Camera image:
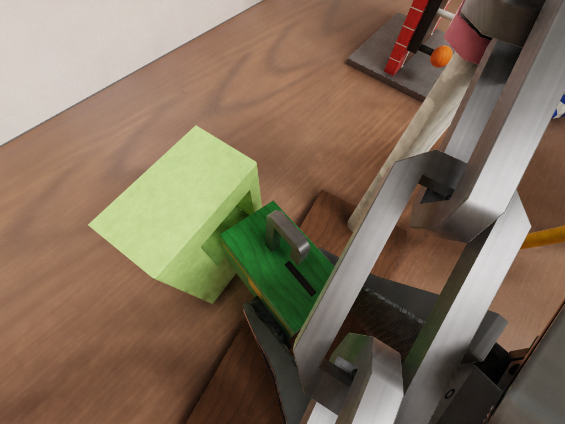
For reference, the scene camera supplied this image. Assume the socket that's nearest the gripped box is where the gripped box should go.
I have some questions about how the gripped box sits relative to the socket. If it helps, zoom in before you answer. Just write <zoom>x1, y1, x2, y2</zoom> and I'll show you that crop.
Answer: <zoom>180, 150, 390, 360</zoom>
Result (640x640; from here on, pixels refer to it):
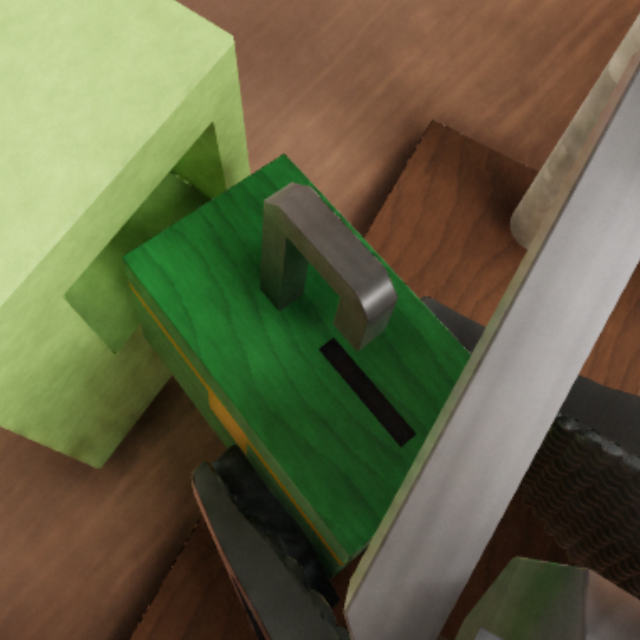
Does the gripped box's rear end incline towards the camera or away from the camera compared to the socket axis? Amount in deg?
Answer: towards, 7°
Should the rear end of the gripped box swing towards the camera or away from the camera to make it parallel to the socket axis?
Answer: away
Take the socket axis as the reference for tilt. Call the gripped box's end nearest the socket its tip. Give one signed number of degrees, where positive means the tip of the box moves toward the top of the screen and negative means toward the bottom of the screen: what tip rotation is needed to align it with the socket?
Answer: -15
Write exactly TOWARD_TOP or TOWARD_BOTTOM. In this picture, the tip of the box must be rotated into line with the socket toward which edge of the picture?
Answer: TOWARD_BOTTOM
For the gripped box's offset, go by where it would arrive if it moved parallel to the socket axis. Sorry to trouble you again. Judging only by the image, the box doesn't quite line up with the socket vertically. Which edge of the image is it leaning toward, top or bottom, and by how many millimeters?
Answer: Top, 4.5 mm
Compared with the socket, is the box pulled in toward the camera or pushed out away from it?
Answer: Pushed out
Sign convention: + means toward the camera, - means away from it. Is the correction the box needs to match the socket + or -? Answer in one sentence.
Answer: The correction is +.
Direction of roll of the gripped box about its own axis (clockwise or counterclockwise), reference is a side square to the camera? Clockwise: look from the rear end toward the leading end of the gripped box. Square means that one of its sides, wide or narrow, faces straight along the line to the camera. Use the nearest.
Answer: clockwise
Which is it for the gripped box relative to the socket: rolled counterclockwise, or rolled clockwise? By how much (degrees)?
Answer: clockwise, 7°
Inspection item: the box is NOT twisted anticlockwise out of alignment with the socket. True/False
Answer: True
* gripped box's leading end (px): x=210, y=249
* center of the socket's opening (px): x=160, y=246
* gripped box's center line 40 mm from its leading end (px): x=356, y=427
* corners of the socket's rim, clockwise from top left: x=213, y=120, x=230, y=211, x=115, y=354, x=62, y=296
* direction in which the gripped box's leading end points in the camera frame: [-0.63, -0.69, 0.36]
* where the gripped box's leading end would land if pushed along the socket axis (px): x=178, y=228
